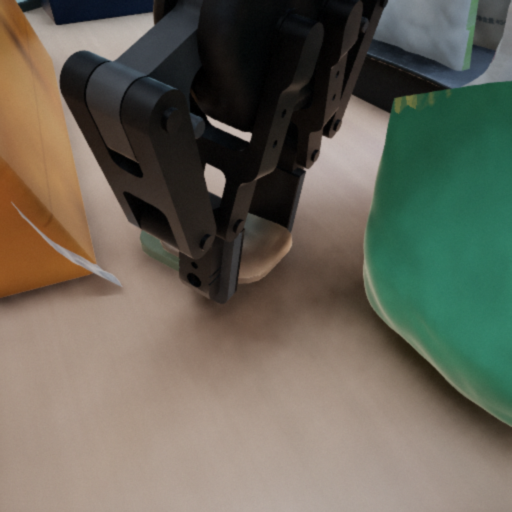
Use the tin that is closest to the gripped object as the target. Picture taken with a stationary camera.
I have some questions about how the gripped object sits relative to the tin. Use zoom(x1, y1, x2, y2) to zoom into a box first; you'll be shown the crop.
zoom(50, 90, 350, 390)
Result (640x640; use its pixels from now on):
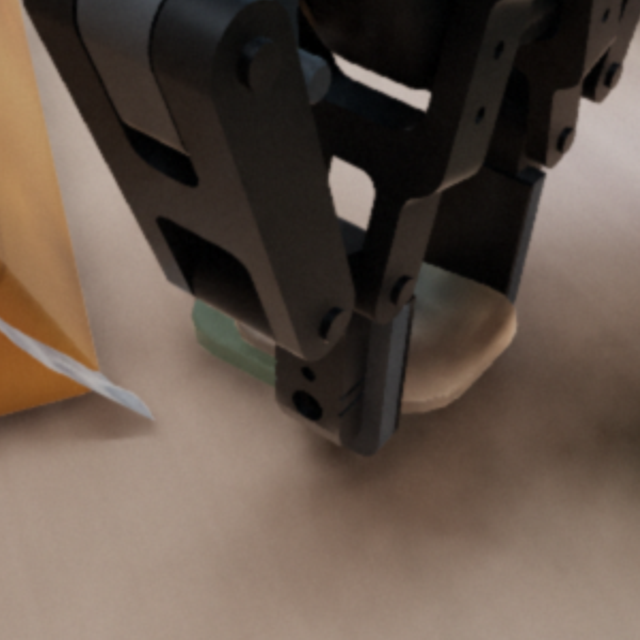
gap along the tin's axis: 4.1 mm
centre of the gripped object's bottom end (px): (374, 324)
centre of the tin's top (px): (325, 314)
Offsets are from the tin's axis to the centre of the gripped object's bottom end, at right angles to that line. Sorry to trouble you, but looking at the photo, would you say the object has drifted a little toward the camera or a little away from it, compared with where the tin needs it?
toward
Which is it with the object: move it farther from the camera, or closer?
Move it farther from the camera, 7.8 mm.
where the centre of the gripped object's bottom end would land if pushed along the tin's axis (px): (373, 339)
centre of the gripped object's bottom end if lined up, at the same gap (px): (325, 299)
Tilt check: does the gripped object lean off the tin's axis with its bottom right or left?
right
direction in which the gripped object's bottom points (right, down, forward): [-0.01, 0.76, 0.65]
